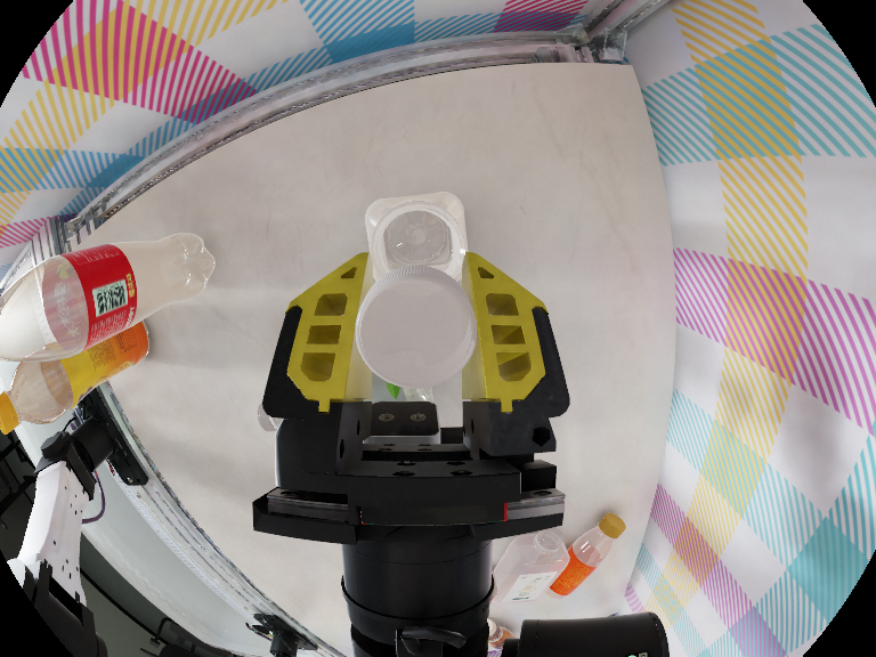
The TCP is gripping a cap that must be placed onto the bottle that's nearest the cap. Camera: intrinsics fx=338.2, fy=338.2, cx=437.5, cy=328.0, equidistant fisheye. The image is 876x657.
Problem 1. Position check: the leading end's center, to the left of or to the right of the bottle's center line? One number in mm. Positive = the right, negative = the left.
-0.8

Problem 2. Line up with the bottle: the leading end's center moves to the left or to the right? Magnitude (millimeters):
0.8 mm right

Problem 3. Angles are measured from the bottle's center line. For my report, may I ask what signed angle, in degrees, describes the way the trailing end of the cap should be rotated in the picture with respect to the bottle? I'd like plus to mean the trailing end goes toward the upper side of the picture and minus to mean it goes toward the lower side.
+2.4°

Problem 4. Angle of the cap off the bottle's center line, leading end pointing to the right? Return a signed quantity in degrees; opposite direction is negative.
0.8

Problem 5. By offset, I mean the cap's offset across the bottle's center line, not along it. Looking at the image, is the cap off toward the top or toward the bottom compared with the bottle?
It's off toward the bottom of the image.

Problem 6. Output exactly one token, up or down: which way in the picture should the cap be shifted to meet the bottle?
up

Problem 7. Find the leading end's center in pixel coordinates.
[416, 320]

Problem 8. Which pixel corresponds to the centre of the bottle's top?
[417, 250]

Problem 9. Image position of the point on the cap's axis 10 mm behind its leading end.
[416, 330]

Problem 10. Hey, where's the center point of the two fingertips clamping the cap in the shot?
[417, 255]

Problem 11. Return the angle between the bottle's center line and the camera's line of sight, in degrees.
4.7

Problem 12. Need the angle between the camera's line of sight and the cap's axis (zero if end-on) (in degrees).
18.9

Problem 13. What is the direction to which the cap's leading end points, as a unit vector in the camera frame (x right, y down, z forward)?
[-0.05, -0.35, 0.94]

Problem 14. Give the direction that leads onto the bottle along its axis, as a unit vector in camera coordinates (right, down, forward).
[-0.06, -0.31, 0.95]

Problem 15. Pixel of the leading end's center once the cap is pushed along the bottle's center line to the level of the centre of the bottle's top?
[416, 311]
